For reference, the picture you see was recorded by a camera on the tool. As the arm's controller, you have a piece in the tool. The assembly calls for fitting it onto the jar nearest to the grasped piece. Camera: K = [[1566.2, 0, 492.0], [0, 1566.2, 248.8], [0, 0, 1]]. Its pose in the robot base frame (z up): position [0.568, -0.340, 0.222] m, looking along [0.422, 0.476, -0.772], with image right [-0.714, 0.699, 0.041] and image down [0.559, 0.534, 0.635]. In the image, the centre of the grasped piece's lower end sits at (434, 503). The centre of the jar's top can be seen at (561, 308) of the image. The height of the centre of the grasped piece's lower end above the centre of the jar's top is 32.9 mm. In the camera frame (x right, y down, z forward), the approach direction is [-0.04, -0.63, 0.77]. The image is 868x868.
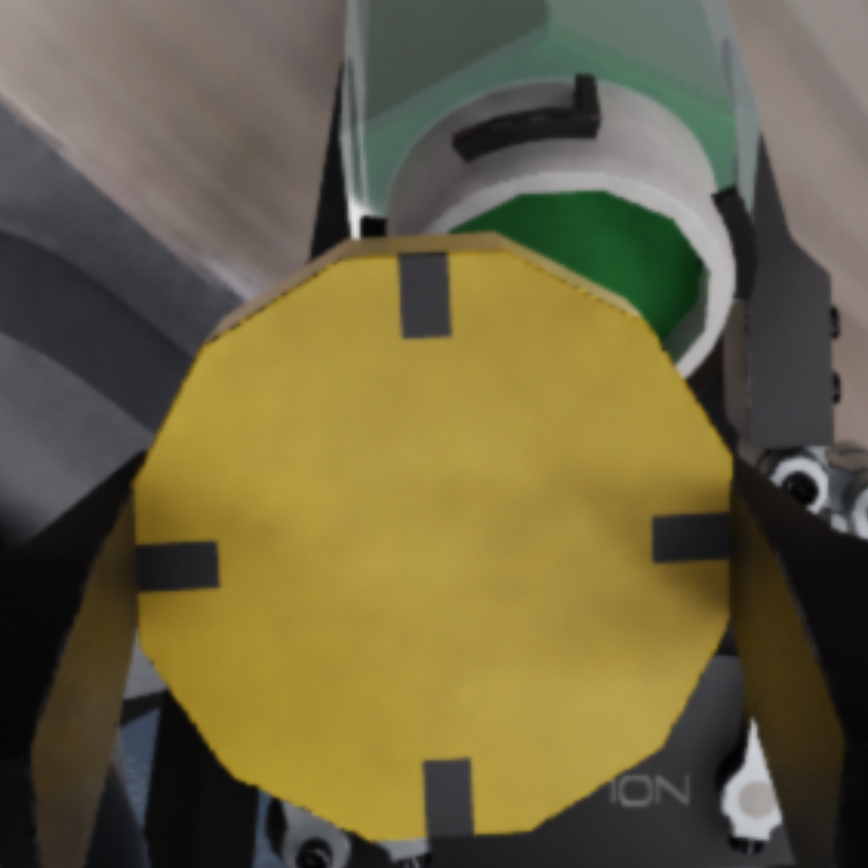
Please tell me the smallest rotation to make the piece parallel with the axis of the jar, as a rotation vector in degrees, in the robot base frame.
[-23, 24, 0]
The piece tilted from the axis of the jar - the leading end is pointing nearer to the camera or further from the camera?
further
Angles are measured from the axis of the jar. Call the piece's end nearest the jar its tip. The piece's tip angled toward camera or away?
away
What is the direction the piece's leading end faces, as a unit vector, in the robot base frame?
[0.39, 0.38, -0.84]
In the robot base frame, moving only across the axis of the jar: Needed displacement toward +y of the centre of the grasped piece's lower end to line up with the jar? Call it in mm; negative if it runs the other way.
12.1
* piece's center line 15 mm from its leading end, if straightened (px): (436, 611)
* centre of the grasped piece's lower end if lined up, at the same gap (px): (583, 500)
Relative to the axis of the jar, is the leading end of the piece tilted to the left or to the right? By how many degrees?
left, 3 deg
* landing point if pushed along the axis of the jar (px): (431, 310)
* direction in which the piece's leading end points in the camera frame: [-0.05, -0.11, 0.99]
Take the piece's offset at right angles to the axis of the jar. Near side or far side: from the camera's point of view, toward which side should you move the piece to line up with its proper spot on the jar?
Far side
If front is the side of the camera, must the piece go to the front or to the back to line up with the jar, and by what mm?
To the back, 1.2 mm.
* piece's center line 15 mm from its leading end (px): (436, 543)
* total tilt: 33 deg
